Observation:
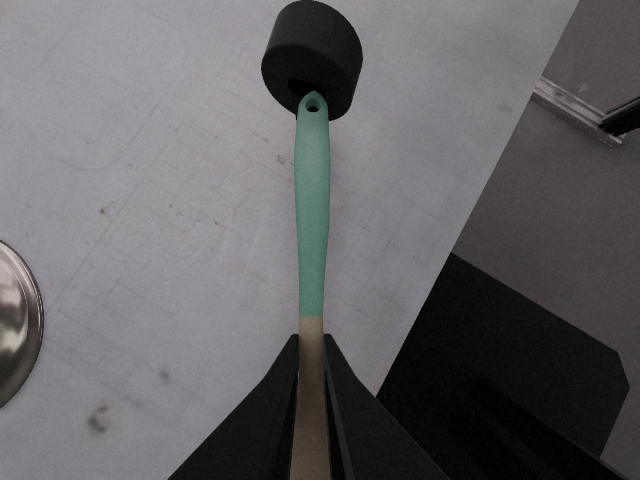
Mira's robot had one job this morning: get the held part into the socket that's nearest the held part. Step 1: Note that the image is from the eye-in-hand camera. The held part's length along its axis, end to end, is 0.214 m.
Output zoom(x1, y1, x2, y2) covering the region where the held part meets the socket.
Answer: zoom(220, 50, 390, 220)
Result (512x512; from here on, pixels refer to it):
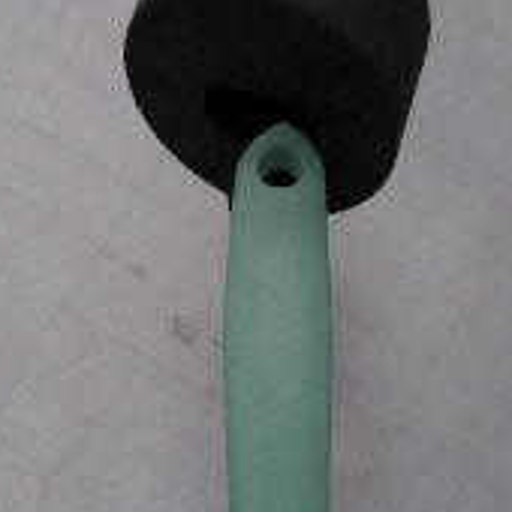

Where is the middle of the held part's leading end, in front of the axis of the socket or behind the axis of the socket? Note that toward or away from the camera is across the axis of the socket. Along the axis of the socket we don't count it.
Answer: In front

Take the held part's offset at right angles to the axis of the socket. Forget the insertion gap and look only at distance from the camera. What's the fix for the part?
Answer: Move it away from the camera.

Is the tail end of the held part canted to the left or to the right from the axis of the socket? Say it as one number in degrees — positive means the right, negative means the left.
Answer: 15

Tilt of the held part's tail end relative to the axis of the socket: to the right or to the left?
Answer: Right
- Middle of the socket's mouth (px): (261, 123)
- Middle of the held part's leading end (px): (282, 134)
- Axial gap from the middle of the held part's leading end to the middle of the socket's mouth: 0.14 cm
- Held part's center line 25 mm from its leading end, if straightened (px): (240, 271)
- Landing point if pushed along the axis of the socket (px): (284, 126)
